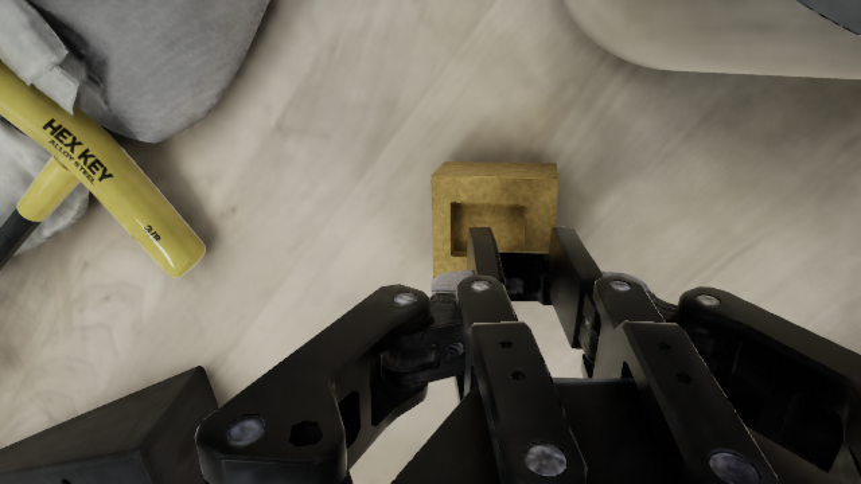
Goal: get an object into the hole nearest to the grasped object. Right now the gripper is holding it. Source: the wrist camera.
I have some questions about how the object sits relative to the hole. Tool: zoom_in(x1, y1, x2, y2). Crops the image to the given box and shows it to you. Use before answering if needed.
zoom_in(410, 160, 620, 370)
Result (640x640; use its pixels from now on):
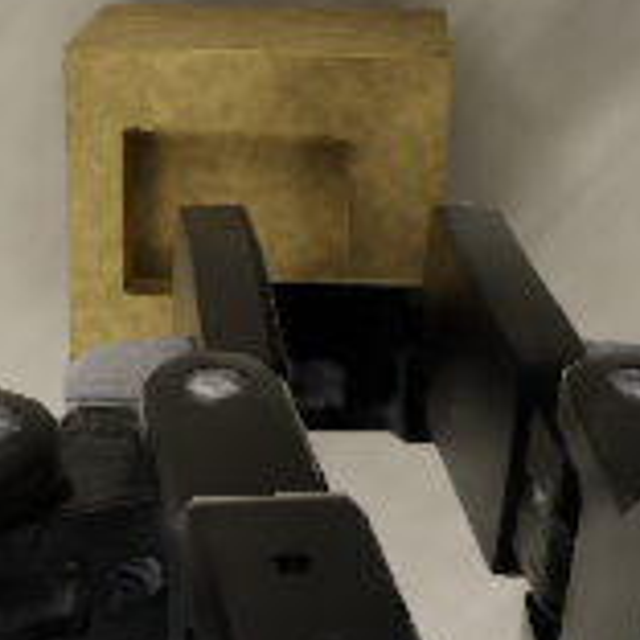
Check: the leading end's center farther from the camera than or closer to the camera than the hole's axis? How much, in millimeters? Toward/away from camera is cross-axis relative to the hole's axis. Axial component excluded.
9 mm farther
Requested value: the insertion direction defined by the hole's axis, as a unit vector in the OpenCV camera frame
[0.20, -0.31, 0.93]
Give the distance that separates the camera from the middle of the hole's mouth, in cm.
18.8 cm
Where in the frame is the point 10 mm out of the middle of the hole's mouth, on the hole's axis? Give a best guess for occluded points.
(225, 244)
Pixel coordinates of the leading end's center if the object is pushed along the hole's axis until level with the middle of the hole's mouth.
(324, 309)
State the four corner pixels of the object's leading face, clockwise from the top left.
(215, 275), (426, 277), (420, 430), (212, 428)
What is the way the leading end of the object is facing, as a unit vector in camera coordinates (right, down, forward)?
[-0.02, -0.12, 0.99]
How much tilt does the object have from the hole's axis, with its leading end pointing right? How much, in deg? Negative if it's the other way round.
-10
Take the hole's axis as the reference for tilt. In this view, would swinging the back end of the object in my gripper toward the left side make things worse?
No
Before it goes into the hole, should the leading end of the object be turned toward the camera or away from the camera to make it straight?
toward
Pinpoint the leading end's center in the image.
(318, 353)
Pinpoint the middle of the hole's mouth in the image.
(234, 217)
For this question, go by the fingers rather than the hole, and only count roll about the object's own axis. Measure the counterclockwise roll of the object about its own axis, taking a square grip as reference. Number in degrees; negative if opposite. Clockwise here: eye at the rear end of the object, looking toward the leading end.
0
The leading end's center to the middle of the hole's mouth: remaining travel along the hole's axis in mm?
14 mm
